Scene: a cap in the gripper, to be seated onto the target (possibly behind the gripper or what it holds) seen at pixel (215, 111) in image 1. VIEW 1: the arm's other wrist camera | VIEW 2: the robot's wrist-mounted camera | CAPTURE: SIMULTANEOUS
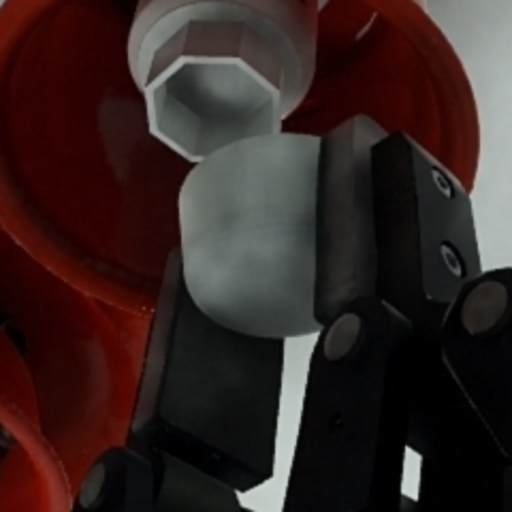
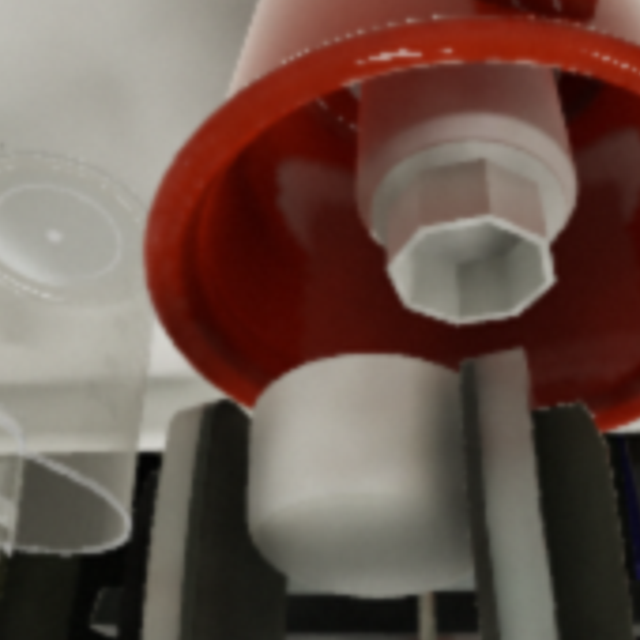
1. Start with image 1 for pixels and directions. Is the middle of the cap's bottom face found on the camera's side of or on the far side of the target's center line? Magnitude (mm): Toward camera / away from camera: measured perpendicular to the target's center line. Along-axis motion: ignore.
5.6 mm to the camera's side
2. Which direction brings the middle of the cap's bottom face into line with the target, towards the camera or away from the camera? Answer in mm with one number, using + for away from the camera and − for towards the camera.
5.6
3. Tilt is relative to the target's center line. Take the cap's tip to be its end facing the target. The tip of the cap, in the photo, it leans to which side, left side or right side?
left
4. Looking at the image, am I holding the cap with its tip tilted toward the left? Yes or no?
Yes
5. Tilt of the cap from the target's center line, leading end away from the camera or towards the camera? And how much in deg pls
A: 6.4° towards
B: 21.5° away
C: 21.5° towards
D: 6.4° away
A
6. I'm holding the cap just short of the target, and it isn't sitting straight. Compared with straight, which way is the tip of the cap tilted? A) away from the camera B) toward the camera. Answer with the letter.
B
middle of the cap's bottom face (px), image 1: [281, 204]
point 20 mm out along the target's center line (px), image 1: [203, 182]
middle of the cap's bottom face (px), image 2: [376, 437]
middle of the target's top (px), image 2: [471, 274]
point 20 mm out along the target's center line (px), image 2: [479, 386]
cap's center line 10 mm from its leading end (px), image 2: [374, 506]
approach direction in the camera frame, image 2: [0.00, -0.87, 0.49]
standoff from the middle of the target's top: 29.3 mm
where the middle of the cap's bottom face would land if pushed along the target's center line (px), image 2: [380, 261]
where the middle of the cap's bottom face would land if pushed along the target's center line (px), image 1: [288, 95]
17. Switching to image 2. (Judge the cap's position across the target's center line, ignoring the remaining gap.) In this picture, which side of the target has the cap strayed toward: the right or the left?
It has strayed toward the left.
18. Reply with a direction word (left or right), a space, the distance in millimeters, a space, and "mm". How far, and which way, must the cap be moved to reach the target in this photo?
right 13.7 mm
